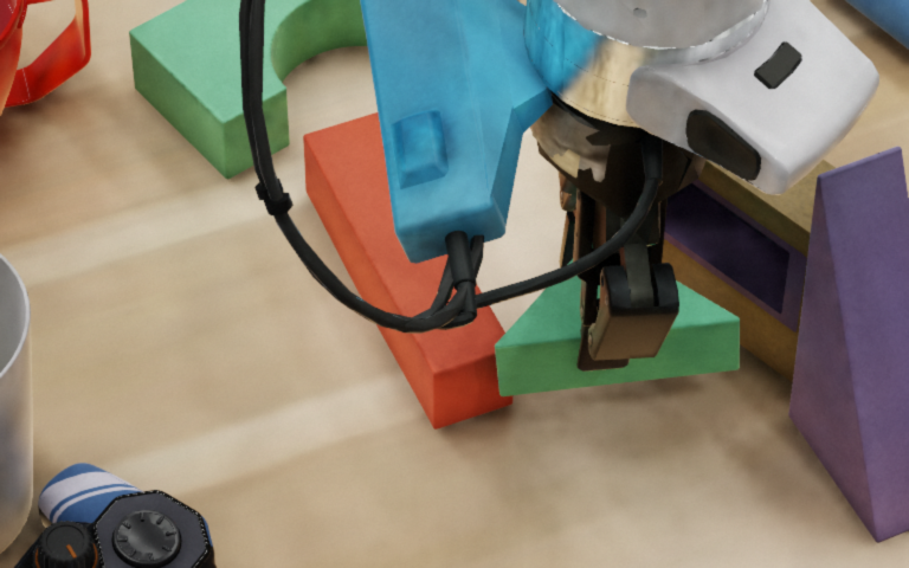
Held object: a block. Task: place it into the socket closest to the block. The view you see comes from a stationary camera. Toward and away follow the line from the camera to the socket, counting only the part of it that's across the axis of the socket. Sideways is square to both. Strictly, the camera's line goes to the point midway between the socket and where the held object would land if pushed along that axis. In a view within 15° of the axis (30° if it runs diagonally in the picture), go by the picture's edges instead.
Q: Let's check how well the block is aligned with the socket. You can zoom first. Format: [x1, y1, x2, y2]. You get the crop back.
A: [499, 10, 909, 420]
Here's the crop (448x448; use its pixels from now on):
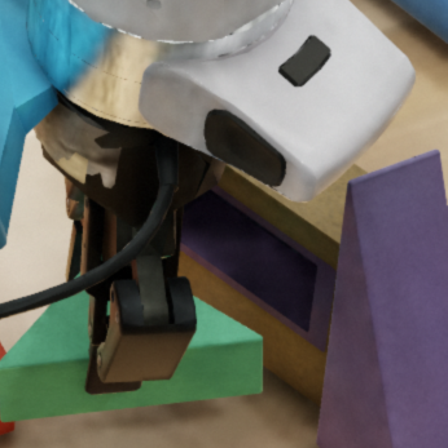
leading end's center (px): [185, 316]
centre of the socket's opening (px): [237, 245]
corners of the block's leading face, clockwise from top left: [105, 242], [264, 335], [264, 390], [109, 298]
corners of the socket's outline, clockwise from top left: [167, 158], [317, 264], [308, 333], [161, 228]
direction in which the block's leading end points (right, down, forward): [0.62, -0.67, 0.41]
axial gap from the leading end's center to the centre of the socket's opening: 35.9 mm
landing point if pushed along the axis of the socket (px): [247, 266]
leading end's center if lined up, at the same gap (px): [175, 295]
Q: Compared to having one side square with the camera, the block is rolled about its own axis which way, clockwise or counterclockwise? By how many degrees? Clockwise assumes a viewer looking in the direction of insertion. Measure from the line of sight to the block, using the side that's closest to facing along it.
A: 23° counterclockwise
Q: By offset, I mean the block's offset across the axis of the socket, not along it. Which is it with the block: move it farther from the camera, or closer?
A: Move it closer to the camera, 4.0 mm.
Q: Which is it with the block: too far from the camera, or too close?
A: Too far from the camera, 4.0 mm.
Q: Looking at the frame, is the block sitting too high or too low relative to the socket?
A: Too low
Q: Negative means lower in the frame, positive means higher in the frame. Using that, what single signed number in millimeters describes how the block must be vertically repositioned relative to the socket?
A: +8.5 mm
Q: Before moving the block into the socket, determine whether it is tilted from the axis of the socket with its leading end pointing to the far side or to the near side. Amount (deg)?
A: 4° to the near side
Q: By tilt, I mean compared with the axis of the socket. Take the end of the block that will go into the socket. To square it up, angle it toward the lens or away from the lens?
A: Away from the lens
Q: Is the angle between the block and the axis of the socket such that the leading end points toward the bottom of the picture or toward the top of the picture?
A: up
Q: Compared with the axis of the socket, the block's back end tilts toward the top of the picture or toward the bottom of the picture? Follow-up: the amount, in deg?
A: 9° down
